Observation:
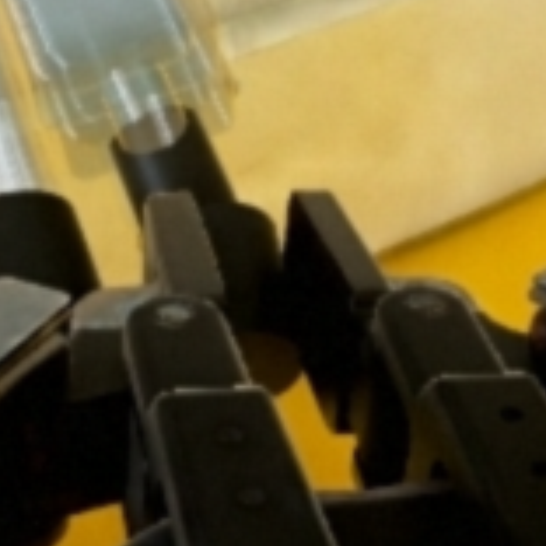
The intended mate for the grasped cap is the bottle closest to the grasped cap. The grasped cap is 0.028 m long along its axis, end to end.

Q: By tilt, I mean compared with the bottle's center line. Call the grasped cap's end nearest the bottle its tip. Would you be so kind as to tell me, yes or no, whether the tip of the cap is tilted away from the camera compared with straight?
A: Yes
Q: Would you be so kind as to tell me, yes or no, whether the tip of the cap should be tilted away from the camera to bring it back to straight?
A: No
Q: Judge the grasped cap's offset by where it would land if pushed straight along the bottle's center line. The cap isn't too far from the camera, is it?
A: Yes, it is.
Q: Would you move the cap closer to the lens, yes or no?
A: Yes
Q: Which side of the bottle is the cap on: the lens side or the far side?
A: the far side
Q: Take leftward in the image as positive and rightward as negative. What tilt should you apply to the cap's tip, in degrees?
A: 10°
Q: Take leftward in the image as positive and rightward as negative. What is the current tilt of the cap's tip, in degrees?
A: -10°
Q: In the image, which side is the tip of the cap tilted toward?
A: Right
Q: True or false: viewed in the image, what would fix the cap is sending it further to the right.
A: False
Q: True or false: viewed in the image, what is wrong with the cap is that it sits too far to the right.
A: True
